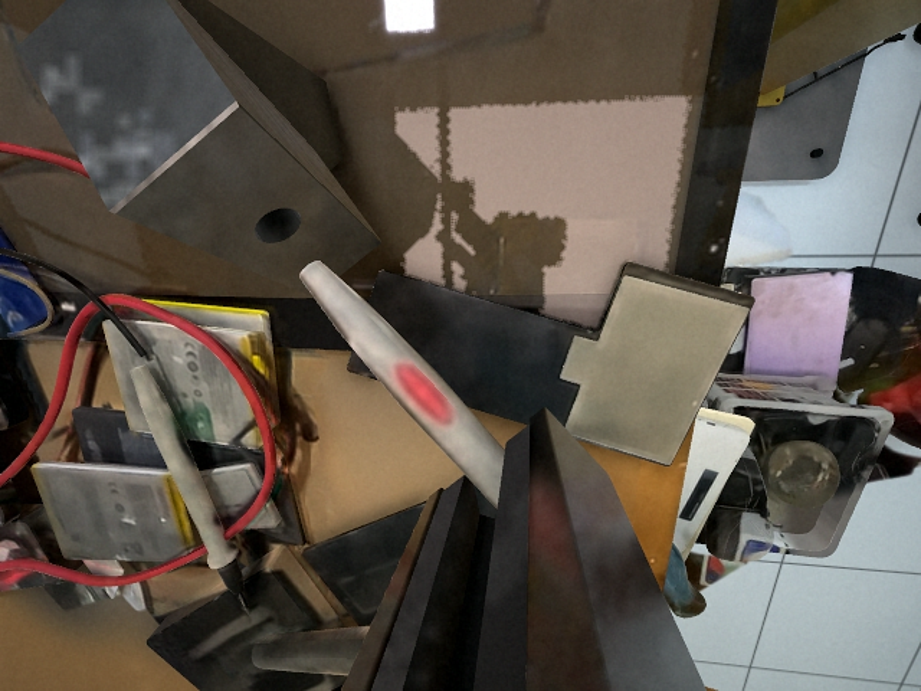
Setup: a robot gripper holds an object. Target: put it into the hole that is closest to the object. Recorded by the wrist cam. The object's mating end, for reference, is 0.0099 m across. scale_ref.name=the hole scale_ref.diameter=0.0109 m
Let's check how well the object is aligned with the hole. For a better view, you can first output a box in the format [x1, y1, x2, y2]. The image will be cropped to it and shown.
[230, 200, 440, 410]
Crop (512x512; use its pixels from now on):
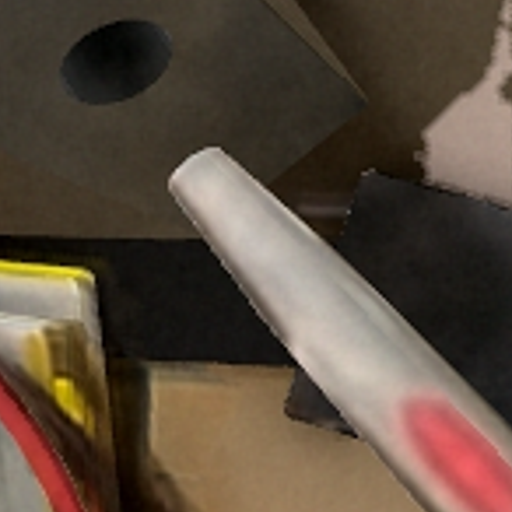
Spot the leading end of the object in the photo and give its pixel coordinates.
[195, 169]
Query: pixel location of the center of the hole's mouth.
[118, 63]
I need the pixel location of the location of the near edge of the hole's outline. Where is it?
[94, 29]
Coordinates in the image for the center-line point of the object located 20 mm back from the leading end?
[339, 329]
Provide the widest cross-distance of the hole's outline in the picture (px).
119
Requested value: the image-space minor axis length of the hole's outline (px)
77
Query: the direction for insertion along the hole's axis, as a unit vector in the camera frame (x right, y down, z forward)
[-0.58, -0.79, 0.19]
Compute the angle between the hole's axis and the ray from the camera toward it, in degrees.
53
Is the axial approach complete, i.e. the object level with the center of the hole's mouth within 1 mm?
no
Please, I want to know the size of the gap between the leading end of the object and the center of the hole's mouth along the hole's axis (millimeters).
13.8
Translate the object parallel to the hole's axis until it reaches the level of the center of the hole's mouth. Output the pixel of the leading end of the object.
[121, 60]
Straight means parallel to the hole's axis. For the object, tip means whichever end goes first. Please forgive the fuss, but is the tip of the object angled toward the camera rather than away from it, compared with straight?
Yes
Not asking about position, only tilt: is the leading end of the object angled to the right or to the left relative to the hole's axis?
left
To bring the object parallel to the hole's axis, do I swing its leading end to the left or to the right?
right
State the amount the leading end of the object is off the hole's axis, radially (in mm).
0.4
